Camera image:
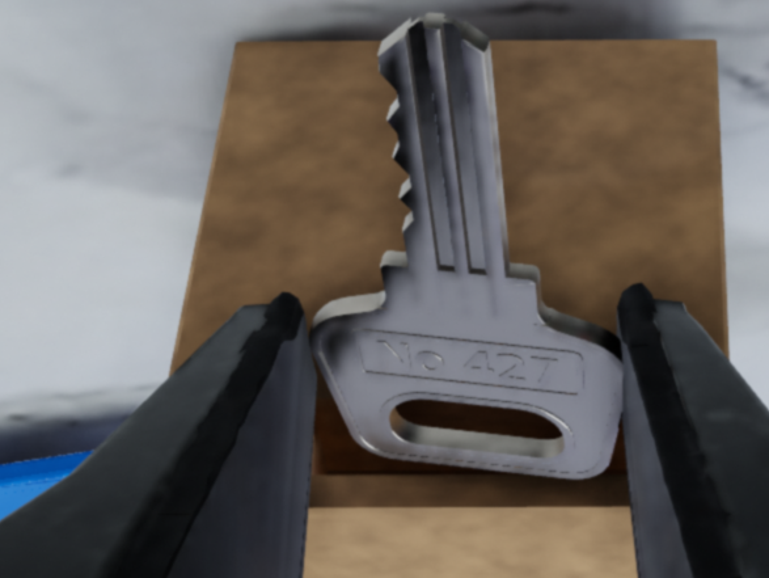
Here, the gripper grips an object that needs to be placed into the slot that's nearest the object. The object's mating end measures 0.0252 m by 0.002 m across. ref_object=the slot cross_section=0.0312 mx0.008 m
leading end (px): (483, 461)
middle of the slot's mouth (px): (475, 435)
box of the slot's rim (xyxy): [293, 396, 652, 475]
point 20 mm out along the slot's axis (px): (457, 298)
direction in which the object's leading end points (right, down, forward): [0.00, 0.67, 0.75]
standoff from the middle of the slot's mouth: 0.0019 m
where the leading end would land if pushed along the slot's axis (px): (485, 473)
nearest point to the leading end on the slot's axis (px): (474, 423)

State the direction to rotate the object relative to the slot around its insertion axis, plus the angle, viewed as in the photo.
counterclockwise, 8°

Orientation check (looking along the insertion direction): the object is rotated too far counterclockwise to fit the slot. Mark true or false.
False

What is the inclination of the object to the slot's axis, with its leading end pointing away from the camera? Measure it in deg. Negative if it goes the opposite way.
-1

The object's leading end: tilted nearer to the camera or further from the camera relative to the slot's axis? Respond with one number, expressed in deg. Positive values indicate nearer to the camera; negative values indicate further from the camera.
1

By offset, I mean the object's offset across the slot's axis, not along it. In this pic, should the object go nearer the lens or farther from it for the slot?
Farther

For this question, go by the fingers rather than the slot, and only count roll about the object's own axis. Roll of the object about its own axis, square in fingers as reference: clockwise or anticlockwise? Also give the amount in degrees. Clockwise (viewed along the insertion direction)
clockwise, 11°

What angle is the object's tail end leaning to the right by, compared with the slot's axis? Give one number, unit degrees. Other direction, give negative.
0

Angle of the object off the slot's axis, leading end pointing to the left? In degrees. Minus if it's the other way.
0
